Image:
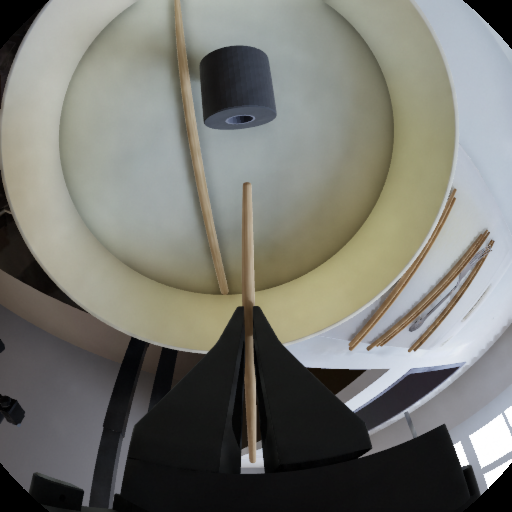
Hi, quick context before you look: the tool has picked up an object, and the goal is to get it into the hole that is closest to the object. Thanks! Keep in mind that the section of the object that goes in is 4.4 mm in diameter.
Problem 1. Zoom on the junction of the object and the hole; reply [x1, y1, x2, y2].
[170, 60, 350, 240]
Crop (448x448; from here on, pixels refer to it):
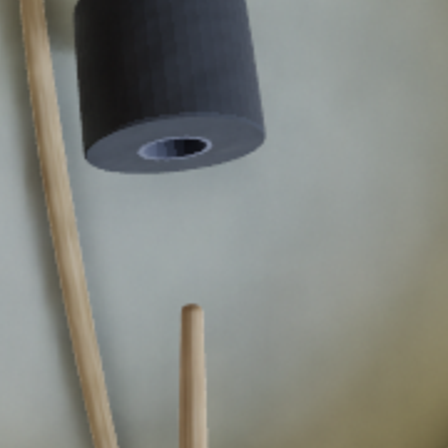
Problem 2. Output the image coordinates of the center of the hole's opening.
(175, 148)
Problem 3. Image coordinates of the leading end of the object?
(191, 303)
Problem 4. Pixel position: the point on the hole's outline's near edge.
(174, 138)
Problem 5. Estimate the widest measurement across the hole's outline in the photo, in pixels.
64
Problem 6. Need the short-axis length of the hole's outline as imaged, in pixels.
19
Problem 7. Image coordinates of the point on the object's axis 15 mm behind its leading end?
(192, 392)
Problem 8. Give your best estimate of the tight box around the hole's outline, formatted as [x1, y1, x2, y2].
[143, 138, 206, 158]
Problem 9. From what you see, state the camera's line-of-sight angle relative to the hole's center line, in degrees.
72
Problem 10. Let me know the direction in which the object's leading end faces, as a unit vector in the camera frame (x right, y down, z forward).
[0.00, -0.96, -0.28]
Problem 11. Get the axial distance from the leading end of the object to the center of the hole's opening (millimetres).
26.5
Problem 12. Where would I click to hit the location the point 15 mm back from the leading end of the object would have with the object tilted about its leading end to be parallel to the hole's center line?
(201, 392)
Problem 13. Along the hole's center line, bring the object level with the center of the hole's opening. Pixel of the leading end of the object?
(174, 152)
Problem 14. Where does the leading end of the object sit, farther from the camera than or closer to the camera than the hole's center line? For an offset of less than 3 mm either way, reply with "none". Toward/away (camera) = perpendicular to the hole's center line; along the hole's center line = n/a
none
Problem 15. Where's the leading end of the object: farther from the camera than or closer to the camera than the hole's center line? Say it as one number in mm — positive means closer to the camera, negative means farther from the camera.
-2.0
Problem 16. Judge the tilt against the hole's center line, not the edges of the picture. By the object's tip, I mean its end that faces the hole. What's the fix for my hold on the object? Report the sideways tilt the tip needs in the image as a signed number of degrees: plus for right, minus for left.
-6°
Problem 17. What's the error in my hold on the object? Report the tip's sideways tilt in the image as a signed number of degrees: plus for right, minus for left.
6°
